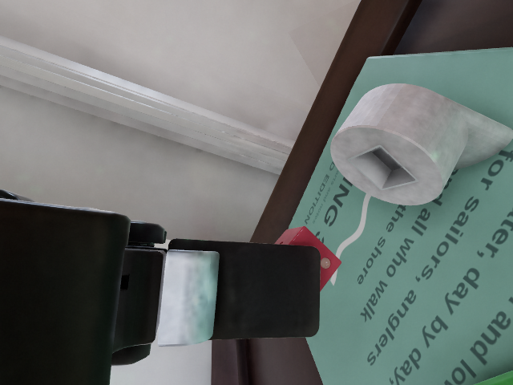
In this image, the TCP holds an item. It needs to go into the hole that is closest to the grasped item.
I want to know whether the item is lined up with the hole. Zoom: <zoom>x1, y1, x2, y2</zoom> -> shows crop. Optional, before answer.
<zoom>260, 80, 480, 300</zoom>
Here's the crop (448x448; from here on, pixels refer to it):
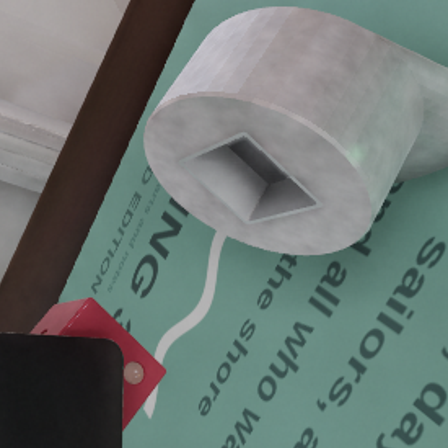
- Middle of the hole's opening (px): (245, 182)
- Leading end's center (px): (107, 334)
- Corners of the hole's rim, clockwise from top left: (181, 163), (244, 135), (318, 204), (246, 221)
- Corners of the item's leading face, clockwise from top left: (54, 302), (91, 295), (169, 370), (121, 367)
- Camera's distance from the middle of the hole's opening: 10.8 cm
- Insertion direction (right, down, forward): [0.58, -0.76, 0.31]
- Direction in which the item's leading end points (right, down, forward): [0.65, -0.70, 0.30]
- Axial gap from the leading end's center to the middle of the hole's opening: 34 mm
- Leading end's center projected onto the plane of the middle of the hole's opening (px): (216, 164)
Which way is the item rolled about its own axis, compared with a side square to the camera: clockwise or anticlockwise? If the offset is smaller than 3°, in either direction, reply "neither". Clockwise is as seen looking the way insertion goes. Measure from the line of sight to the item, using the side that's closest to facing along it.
Clockwise
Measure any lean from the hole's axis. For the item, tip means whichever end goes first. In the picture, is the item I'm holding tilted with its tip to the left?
No
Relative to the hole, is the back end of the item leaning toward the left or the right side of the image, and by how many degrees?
Toward the left side, 5.5 degrees
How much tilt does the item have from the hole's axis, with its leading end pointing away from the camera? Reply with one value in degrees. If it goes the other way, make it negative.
0.9
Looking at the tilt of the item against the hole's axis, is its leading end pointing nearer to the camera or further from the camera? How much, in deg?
Further, 0.9°
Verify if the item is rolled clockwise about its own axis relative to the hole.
No
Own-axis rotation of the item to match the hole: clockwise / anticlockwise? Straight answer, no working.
Clockwise
